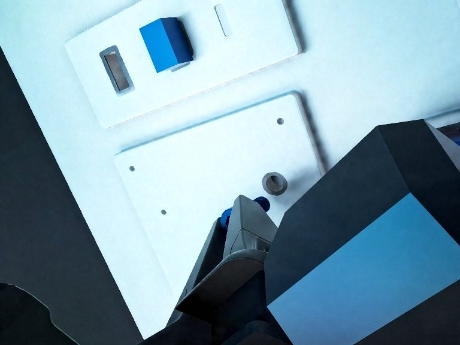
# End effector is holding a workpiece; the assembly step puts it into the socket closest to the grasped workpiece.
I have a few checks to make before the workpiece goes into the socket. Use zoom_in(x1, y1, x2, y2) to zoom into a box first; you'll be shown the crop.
zoom_in(210, 150, 310, 250)
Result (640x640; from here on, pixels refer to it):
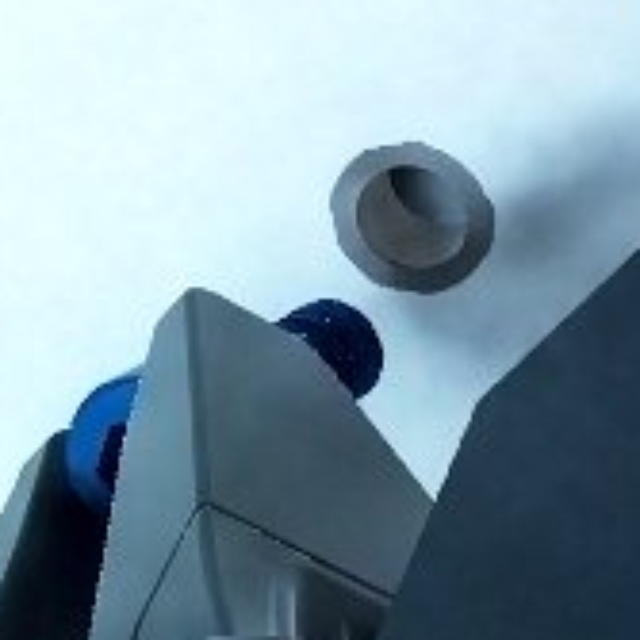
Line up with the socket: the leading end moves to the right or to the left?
Right
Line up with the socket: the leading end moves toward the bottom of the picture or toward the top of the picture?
Up
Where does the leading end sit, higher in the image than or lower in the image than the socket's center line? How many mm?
Lower, 6.9 mm
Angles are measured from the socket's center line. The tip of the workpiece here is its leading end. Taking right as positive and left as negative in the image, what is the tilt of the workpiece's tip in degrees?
11.7°
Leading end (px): (335, 349)
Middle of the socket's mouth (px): (411, 218)
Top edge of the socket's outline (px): (413, 165)
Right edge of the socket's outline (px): (467, 226)
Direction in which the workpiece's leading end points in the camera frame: [0.52, -0.21, 0.83]
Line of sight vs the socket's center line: 26.2°
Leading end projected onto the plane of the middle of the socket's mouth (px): (372, 294)
